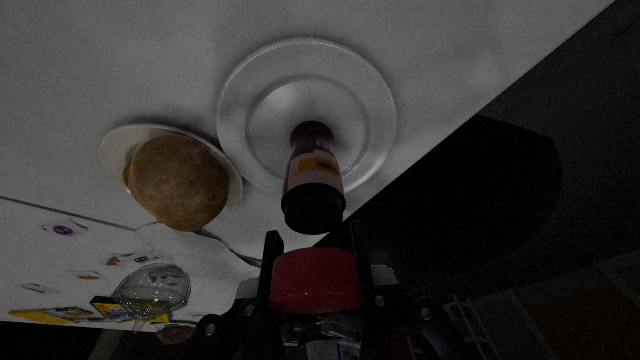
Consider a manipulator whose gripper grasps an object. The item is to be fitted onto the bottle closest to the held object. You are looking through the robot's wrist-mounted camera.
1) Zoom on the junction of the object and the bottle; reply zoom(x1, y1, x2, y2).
zoom(240, 160, 400, 320)
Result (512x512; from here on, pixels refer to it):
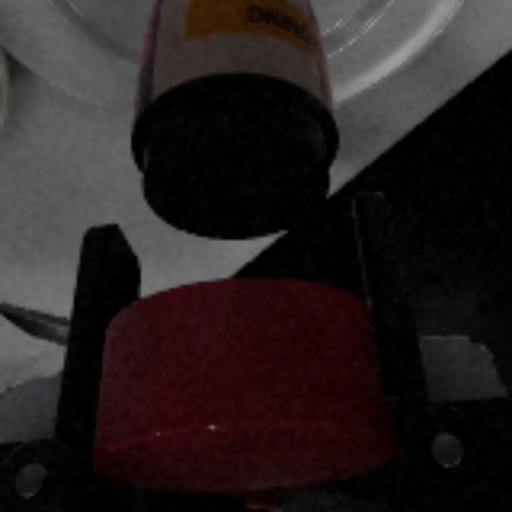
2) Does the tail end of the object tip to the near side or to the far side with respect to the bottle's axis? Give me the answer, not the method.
Far side
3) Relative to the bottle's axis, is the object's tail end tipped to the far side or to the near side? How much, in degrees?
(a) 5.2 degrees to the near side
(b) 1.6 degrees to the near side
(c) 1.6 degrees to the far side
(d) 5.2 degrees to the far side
d
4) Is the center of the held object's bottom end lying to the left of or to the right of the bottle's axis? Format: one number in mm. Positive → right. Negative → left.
1
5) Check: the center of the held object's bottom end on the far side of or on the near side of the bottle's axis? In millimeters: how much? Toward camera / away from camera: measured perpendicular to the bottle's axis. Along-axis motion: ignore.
0 mm
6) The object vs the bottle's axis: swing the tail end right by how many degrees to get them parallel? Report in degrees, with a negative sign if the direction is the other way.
-0.4
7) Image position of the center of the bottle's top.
[236, 188]
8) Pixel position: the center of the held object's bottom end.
[242, 333]
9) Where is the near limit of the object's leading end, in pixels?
[241, 276]
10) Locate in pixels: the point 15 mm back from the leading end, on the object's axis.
[245, 423]
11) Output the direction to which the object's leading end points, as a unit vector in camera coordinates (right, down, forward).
[-0.05, -0.74, 0.67]
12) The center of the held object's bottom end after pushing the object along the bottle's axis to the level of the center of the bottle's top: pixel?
[238, 187]
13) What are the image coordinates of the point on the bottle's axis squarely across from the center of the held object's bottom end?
[240, 334]
